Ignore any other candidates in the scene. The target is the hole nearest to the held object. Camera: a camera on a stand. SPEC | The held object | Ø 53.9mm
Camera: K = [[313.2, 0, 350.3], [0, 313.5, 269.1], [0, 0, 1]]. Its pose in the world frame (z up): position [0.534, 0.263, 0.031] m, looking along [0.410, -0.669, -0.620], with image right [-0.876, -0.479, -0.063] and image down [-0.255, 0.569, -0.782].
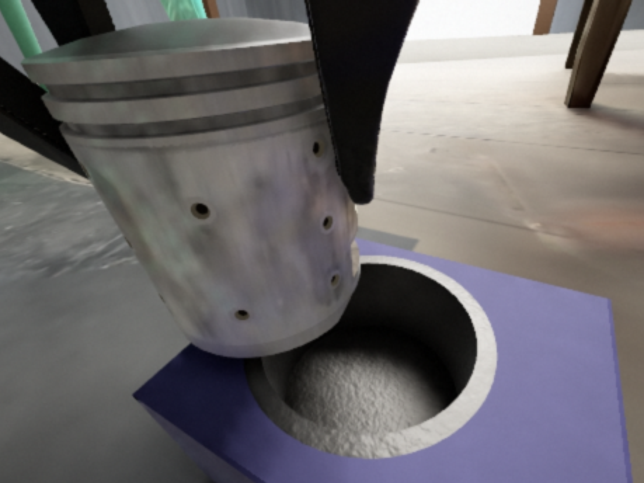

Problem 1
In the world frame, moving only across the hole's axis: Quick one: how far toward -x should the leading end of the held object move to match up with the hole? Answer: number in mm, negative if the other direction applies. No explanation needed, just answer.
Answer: 32.4
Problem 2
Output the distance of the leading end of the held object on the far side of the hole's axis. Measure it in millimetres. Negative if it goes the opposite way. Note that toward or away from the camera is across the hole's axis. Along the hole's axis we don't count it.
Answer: 21.9
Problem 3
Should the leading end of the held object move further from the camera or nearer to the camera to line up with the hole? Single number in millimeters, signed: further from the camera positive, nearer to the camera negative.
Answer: -21.9
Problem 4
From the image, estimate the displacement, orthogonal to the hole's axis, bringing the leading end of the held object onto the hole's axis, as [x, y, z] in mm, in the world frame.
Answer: [-32.4, 0.9, 0.0]
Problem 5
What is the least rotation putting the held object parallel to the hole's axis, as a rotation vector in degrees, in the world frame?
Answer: [0, 0, 0]
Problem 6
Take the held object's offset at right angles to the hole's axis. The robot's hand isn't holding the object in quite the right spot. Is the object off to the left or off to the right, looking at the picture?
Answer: It's off to the left.
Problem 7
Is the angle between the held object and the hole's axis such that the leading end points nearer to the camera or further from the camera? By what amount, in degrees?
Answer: 0°
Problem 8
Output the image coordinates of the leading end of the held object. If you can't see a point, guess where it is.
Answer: (271, 282)
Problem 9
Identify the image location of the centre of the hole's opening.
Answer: (366, 326)
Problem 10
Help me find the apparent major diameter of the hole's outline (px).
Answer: 217 px
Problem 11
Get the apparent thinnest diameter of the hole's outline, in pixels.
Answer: 171 px
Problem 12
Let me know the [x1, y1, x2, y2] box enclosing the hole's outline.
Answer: [260, 263, 477, 434]
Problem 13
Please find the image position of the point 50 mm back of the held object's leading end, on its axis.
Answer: (217, 95)
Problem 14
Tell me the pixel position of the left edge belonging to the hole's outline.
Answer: (260, 348)
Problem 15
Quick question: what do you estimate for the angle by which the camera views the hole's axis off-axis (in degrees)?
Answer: 41°
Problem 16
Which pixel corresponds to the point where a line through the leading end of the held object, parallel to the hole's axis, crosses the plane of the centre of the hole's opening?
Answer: (273, 289)
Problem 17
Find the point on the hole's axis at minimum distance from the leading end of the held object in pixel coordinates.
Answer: (366, 318)
